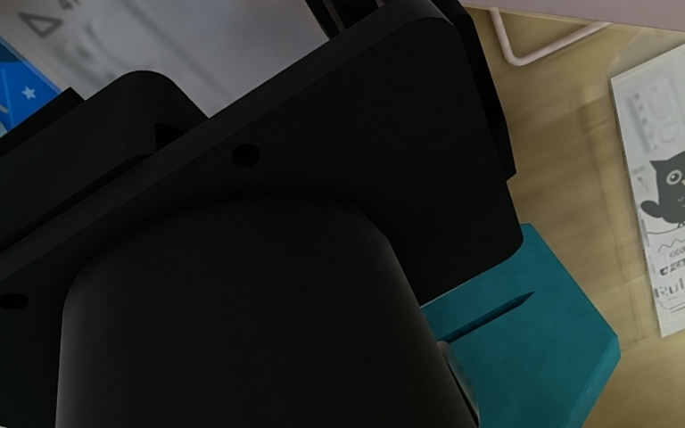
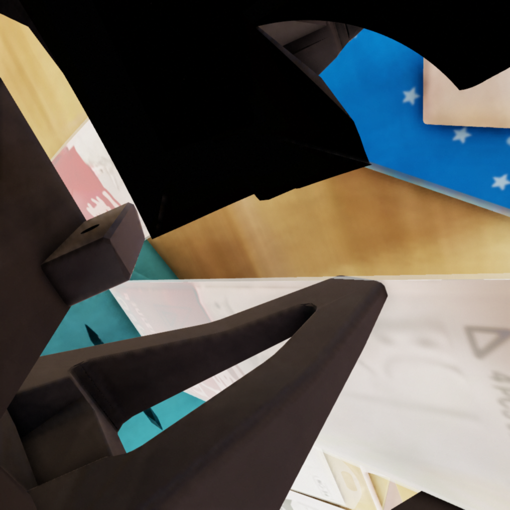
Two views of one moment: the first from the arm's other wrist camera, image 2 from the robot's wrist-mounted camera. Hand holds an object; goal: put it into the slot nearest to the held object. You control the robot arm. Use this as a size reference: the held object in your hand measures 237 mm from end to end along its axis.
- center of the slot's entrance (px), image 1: (458, 333)
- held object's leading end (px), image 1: (413, 312)
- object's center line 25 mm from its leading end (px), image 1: (392, 288)
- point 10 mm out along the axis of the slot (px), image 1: (452, 326)
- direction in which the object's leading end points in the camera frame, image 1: [0.50, 0.60, 0.63]
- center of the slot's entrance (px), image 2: (125, 380)
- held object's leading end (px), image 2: (142, 337)
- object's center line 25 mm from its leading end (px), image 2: (159, 342)
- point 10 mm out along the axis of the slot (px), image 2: (129, 385)
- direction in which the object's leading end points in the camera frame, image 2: [-0.62, 0.06, 0.78]
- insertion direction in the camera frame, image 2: [-0.52, -0.02, 0.85]
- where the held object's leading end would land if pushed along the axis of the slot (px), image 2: (141, 337)
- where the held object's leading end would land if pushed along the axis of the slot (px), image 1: (414, 313)
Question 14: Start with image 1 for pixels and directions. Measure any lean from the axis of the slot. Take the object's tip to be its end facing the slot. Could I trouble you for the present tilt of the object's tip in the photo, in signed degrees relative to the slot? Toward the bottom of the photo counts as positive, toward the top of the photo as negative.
+8°
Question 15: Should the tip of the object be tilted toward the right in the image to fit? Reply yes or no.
no
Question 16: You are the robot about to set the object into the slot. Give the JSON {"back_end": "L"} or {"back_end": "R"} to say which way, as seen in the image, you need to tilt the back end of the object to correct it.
{"back_end": "R"}
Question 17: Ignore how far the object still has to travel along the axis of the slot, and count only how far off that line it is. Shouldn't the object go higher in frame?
No
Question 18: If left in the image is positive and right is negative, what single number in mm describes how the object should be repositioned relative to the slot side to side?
-22 mm
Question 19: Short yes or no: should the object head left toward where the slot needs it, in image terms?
No
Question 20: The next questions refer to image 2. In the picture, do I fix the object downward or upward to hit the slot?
Fix it downward in the picture.
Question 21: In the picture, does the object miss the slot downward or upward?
It misses upward in the picture.
